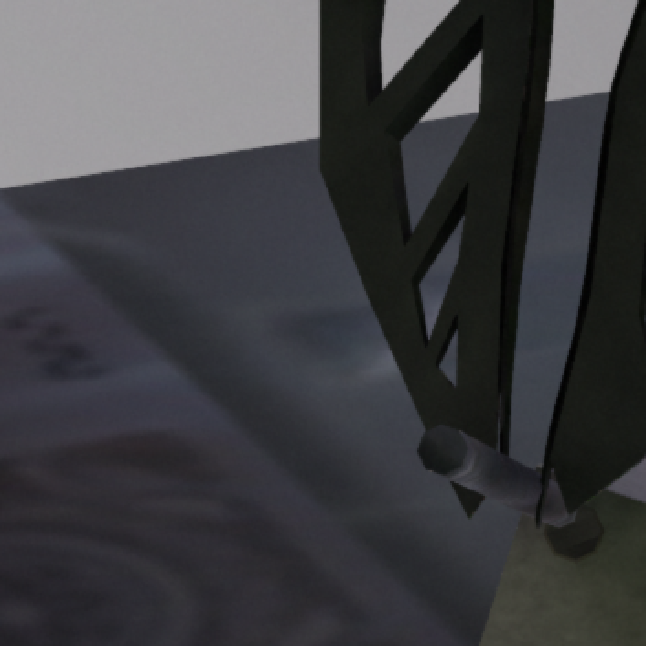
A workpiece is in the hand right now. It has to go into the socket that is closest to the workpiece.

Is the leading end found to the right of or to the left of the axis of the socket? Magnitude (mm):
Left, 1 mm

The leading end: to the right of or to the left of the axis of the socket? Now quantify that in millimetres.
Left, 1 mm

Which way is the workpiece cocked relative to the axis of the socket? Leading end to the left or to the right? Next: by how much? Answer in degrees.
Left, 7°

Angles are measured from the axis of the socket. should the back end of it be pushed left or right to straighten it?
left

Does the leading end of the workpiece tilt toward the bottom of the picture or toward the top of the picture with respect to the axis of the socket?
Down

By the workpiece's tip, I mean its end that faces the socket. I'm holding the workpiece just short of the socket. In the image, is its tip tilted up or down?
Down

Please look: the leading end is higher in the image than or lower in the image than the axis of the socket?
Higher

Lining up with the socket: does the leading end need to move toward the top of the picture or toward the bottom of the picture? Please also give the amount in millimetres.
Down, 3 mm
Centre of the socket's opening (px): (573, 531)
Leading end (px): (558, 506)
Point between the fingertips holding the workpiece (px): (520, 497)
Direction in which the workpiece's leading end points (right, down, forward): [0.24, 0.01, 0.97]

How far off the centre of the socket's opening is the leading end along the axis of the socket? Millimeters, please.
Can't tell exactly from nearly end-on: about 0 to 26 mm. A side view would settle it.
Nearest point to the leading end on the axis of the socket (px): (568, 533)
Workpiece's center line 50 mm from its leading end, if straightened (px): (448, 546)
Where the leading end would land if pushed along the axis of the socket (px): (563, 504)
